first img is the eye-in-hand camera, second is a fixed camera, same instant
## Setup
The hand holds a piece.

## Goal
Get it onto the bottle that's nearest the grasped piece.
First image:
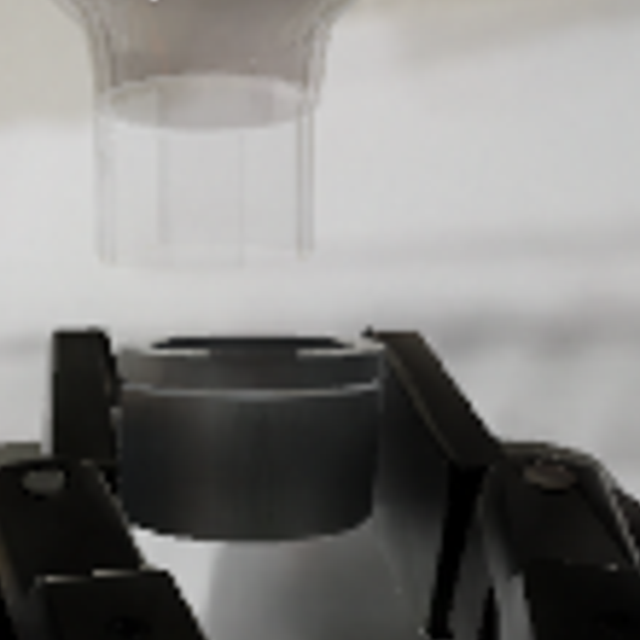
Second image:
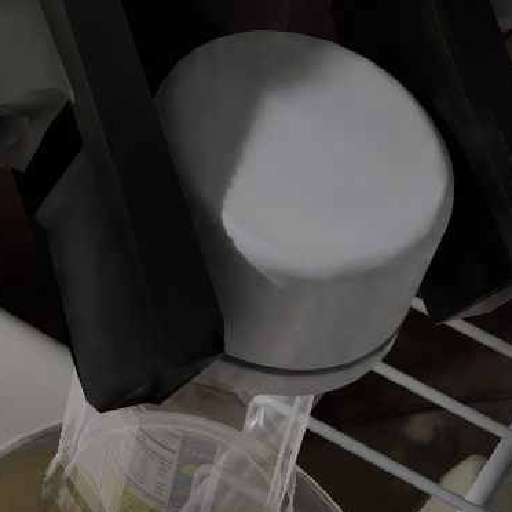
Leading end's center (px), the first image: (249,343)
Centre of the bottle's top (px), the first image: (204,259)
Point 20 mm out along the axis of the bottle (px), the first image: (204,430)
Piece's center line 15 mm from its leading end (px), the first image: (249,471)
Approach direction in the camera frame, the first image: [0.00, -1.00, 0.02]
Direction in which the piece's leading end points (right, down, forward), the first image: [-0.01, -0.99, -0.12]
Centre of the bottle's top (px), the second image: (203,350)
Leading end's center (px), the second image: (257,266)
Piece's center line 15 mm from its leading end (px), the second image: (297,175)
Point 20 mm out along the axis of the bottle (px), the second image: (235,215)
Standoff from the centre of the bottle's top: 9.9 mm
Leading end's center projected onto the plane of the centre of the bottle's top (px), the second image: (240,331)
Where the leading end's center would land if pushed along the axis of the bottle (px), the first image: (249,258)
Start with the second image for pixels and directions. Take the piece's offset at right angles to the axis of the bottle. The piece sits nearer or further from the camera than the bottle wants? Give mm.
Further, 4.1 mm.
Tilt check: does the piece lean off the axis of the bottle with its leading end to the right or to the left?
Left
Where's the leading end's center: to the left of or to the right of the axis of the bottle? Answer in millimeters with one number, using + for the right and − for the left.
3.4
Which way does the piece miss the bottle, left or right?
right
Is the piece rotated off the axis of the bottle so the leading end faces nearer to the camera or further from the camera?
Further
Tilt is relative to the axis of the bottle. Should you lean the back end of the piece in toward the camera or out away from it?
away
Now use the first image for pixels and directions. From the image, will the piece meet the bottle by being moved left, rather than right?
Yes
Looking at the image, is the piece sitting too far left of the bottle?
No
